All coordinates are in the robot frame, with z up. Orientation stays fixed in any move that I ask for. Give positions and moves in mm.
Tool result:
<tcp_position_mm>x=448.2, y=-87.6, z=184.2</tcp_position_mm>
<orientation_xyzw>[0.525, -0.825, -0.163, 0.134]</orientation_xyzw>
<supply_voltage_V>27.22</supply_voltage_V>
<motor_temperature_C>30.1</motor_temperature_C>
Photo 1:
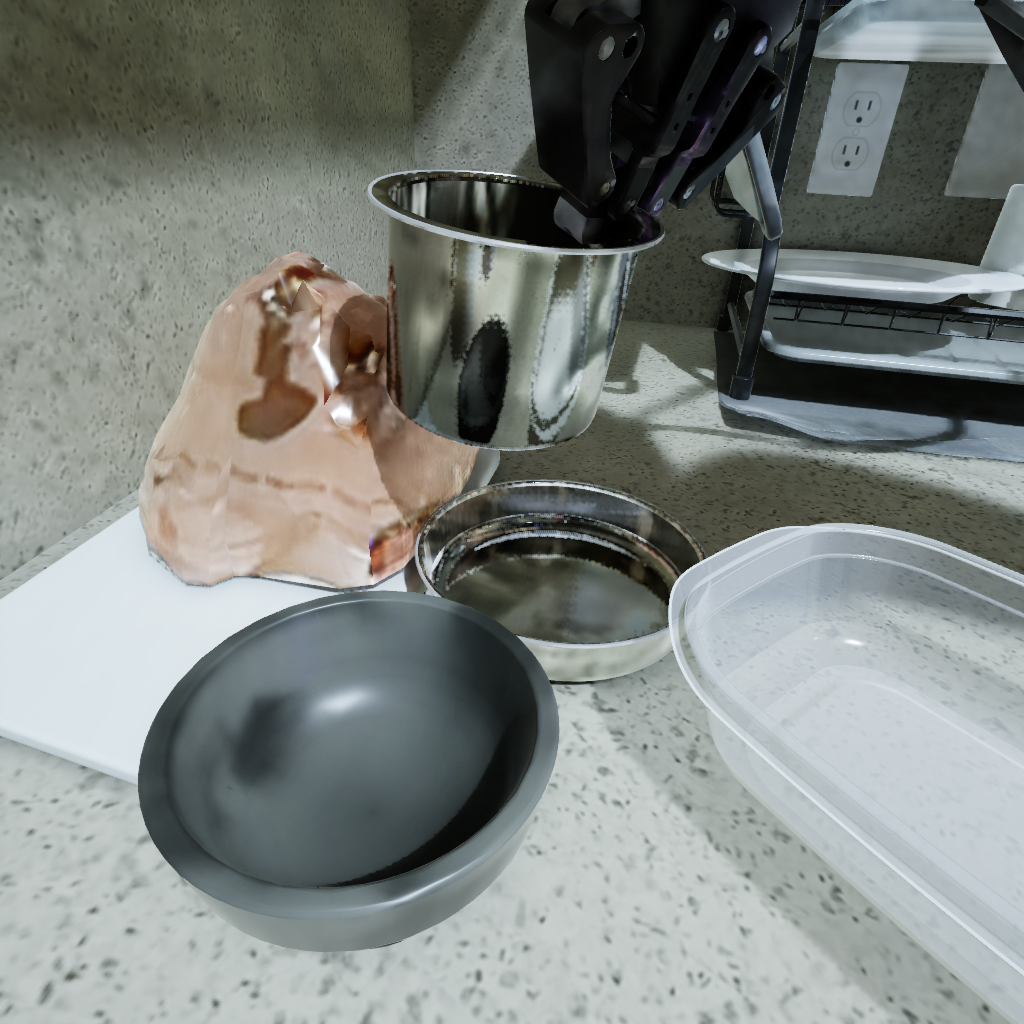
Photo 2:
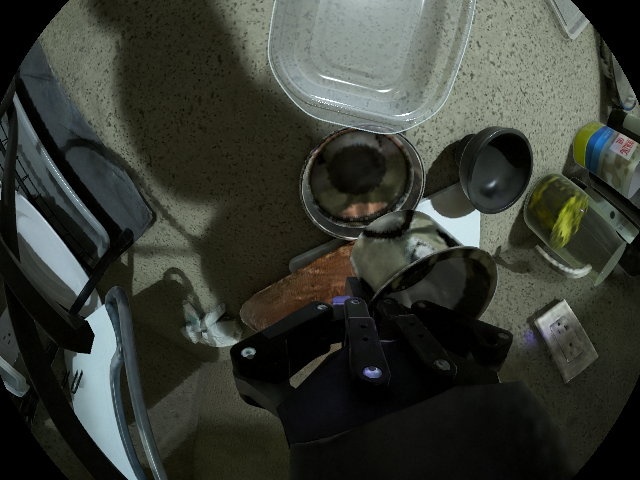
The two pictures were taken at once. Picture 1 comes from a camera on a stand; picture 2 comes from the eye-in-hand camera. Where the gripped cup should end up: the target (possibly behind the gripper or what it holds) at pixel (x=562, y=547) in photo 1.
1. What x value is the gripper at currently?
448.2
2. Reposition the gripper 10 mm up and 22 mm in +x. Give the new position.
x=470.2, y=-87.6, z=194.2
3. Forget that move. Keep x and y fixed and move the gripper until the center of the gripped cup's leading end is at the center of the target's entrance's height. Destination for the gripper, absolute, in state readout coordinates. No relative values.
x=448.2, y=-87.6, z=114.8
